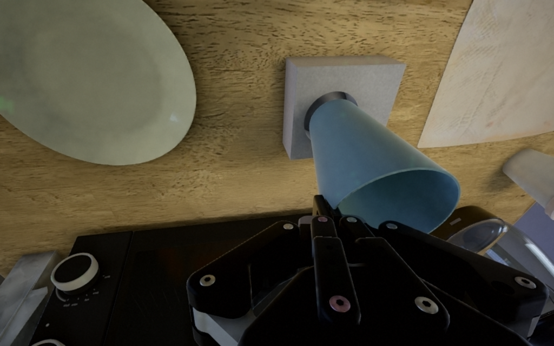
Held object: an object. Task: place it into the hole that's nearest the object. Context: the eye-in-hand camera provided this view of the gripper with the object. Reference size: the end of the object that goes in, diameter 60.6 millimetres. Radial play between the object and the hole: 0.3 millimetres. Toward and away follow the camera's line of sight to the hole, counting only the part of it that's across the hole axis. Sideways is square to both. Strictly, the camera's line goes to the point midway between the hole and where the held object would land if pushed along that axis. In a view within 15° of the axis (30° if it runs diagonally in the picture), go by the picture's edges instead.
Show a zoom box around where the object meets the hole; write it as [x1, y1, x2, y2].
[270, 70, 480, 280]
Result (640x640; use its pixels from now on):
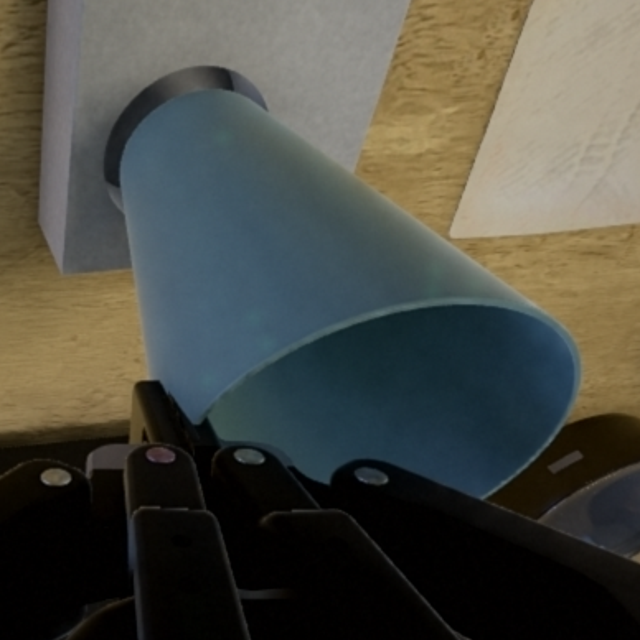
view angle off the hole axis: 35°
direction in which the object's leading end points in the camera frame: [-0.12, -0.66, 0.74]
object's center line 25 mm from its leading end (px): (216, 198)
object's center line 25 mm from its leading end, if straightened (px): (224, 193)
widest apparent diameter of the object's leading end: 159 px
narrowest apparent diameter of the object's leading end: 123 px
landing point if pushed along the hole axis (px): (187, 152)
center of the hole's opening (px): (187, 152)

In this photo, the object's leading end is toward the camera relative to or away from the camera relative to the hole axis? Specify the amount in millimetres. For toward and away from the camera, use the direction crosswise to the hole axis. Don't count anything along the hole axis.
0.1 mm toward

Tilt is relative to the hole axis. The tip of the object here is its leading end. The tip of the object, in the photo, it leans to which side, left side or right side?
right

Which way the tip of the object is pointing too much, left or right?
It points too much to the right.

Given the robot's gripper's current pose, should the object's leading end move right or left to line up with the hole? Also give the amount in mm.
0.1 mm left
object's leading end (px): (194, 159)
